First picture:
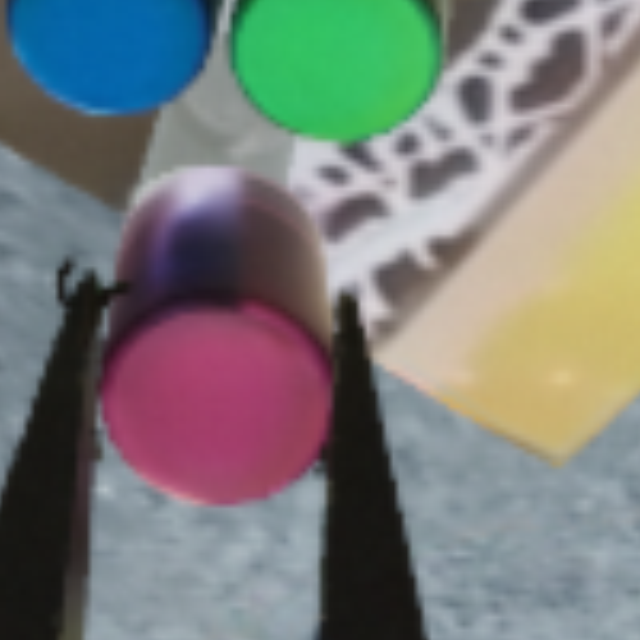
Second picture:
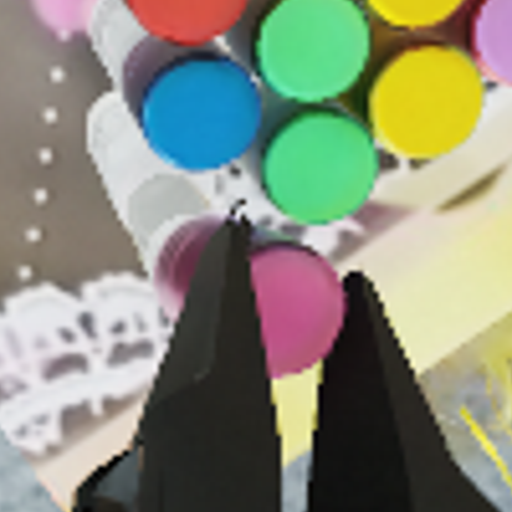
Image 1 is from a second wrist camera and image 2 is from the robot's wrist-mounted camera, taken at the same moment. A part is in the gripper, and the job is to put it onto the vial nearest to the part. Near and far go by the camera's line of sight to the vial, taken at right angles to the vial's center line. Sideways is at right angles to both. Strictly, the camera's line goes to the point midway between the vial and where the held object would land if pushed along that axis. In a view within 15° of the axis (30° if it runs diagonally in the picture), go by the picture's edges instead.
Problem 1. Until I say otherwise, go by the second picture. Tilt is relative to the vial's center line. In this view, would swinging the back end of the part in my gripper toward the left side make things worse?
No

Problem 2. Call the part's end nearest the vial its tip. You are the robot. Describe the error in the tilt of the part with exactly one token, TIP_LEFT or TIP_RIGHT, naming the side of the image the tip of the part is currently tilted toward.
TIP_LEFT

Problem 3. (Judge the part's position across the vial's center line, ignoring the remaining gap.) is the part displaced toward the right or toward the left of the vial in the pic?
toward the right

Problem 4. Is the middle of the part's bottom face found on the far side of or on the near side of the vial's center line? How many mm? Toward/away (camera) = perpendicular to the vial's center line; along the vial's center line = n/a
1.4 mm to the far side

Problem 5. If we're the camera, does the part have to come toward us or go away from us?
toward us
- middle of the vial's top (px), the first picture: [203, 228]
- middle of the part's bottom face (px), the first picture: [221, 262]
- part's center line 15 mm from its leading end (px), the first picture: [218, 349]
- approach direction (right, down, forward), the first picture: [0.18, -0.50, 0.85]
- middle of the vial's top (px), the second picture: [190, 257]
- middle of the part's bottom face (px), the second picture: [212, 272]
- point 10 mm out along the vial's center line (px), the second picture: [202, 281]
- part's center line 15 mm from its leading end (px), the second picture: [256, 296]
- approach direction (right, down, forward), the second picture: [-0.12, -0.24, 0.96]
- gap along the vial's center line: 5.2 mm
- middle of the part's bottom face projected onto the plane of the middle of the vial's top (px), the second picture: [205, 260]
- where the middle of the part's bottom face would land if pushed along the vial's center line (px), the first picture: [229, 225]

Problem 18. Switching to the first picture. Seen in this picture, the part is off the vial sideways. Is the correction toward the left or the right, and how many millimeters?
Toward the left, 2.1 mm

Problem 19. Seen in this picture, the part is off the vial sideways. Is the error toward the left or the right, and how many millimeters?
Toward the right, 2.1 mm
